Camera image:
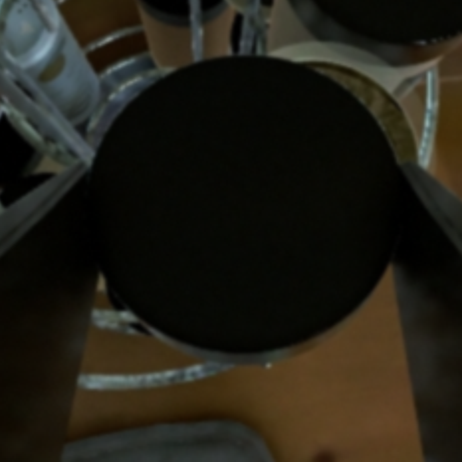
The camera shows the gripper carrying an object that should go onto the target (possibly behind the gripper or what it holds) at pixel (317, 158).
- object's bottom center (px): (246,217)
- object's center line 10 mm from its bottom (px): (244,193)
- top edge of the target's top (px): (316,59)
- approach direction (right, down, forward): [-0.08, 0.19, 0.98]
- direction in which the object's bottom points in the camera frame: [0.00, 0.41, 0.91]

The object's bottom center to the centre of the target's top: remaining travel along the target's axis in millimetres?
Hard to tell when looking along the axis: probably 6 to 19 mm. A look from the side would help.
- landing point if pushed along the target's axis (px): (242,226)
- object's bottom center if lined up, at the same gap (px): (333,139)
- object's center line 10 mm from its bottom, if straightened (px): (250,209)

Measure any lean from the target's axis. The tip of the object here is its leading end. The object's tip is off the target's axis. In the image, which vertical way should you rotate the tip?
Up

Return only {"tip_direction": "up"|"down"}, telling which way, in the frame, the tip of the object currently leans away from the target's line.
{"tip_direction": "down"}

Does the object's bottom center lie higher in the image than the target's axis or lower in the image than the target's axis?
lower

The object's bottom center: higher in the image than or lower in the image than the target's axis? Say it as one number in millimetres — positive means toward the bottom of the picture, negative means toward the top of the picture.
13

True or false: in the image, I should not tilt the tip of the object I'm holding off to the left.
False

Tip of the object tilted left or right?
Right
